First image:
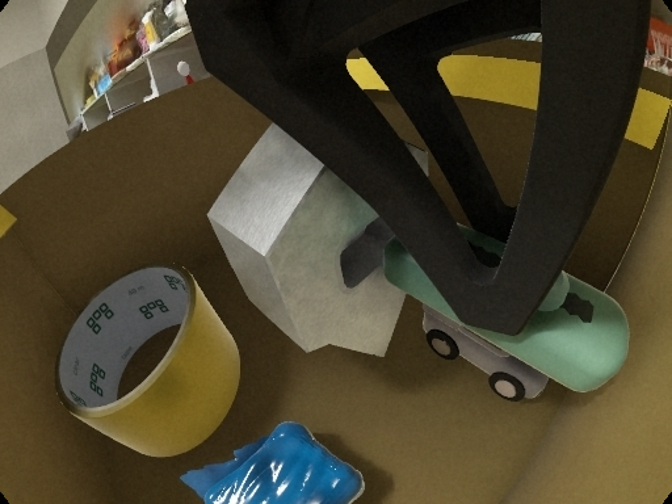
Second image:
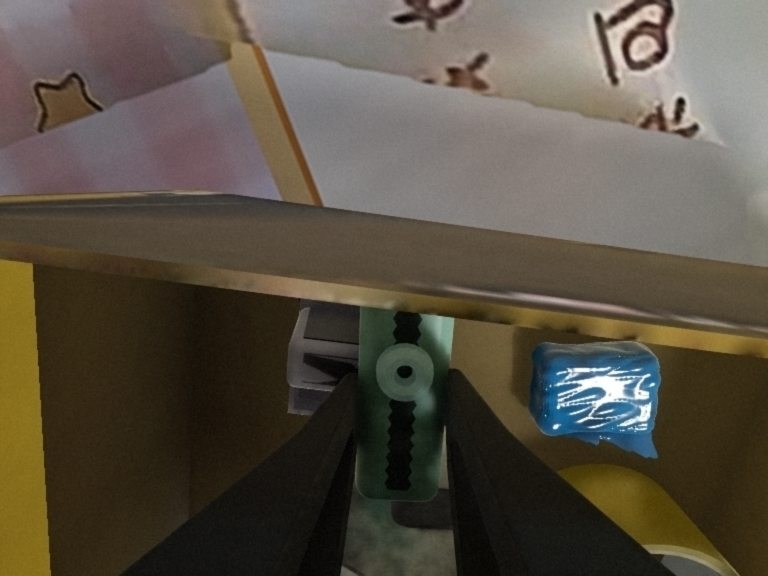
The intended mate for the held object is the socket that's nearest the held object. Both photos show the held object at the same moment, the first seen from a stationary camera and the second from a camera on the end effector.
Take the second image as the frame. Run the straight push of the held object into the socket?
Not yet. Swing the held object's tail end 4° closer to the camera, pivoting on its leading end. Shift the held object 12 mm right and 4 mm closer to the camera. Then slide it straight in.
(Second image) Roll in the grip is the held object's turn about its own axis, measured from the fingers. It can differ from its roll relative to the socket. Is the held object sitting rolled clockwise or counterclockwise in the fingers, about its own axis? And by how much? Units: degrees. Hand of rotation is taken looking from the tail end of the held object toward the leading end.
counterclockwise, 2°
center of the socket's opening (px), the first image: (374, 246)
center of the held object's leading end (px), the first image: (401, 241)
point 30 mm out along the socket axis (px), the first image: (480, 294)
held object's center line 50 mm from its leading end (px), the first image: (559, 322)
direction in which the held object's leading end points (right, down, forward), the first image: [-0.70, -0.40, 0.59]
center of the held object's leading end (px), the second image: (396, 490)
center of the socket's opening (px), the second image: (435, 507)
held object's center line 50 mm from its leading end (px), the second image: (406, 326)
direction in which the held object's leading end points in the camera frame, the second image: [-0.05, 0.98, 0.19]
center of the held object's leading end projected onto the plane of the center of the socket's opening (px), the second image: (396, 492)
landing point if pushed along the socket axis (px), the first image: (399, 240)
